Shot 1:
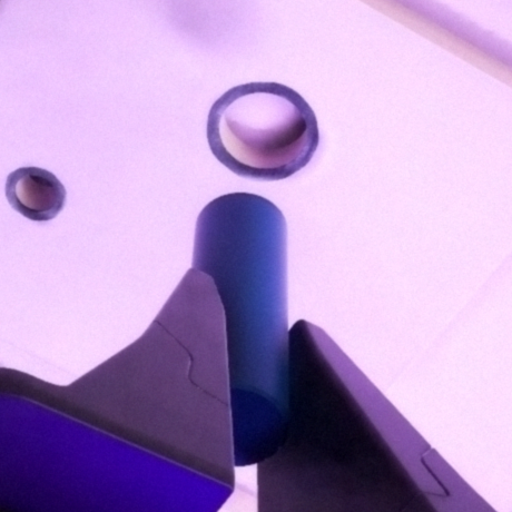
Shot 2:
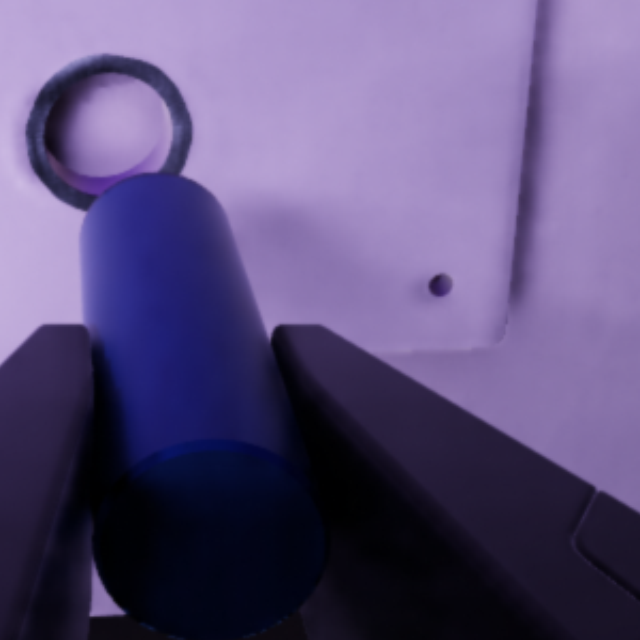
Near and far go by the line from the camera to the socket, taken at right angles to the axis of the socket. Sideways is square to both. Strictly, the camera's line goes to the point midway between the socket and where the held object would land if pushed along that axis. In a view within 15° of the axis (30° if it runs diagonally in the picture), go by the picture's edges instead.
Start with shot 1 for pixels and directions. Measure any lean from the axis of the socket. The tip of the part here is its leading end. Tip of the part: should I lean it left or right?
Right.
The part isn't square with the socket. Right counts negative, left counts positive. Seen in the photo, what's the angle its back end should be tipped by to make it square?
5°
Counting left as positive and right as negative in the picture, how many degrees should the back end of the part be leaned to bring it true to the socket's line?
5°
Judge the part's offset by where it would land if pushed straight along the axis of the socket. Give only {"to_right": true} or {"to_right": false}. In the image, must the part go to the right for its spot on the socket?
{"to_right": true}
